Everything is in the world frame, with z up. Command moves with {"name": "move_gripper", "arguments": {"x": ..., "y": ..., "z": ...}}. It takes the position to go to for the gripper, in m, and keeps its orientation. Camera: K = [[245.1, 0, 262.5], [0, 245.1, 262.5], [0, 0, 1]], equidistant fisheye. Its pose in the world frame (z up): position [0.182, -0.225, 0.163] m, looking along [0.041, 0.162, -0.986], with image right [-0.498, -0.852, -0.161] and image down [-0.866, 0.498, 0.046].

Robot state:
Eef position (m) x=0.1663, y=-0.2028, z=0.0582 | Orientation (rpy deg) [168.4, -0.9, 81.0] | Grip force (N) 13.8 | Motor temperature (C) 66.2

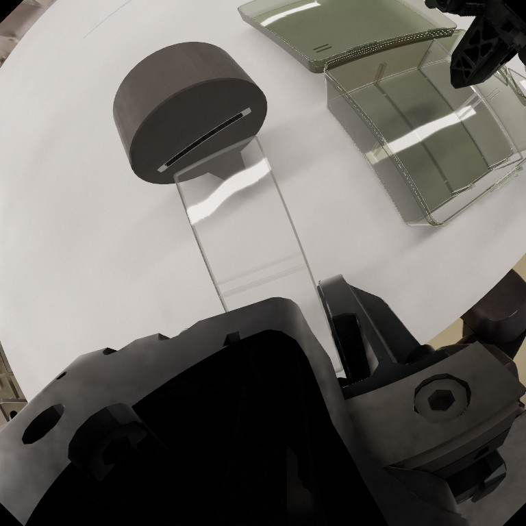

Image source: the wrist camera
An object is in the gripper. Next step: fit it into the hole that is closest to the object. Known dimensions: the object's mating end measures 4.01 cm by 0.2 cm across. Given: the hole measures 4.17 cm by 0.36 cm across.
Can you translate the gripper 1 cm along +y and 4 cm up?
{"name": "move_gripper", "arguments": {"x": 0.1663, "y": -0.1928, "z": 0.0982}}
